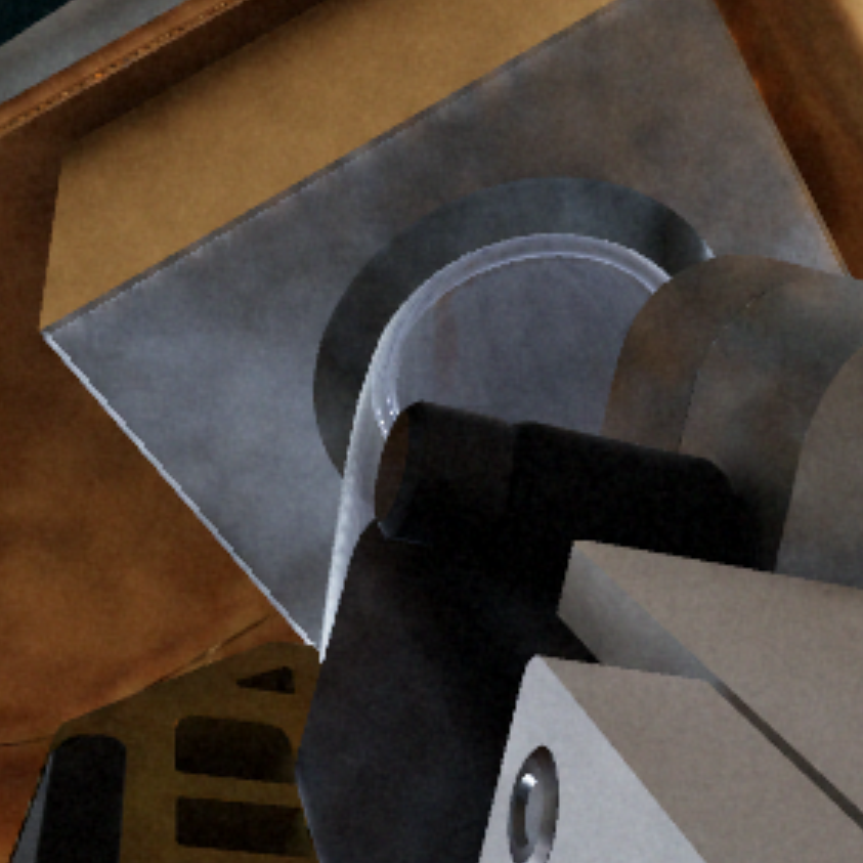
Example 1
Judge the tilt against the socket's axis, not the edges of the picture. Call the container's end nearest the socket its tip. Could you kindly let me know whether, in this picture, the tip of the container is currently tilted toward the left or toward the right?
The tip is tilted toward the right.
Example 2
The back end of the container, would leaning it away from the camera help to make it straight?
No
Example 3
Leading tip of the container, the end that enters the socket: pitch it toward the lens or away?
Away
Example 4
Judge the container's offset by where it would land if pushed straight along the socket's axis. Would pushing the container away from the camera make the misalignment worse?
No
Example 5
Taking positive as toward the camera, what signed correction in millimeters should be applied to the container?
-4.5 mm
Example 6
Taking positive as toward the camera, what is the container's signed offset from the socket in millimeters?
+4.5 mm
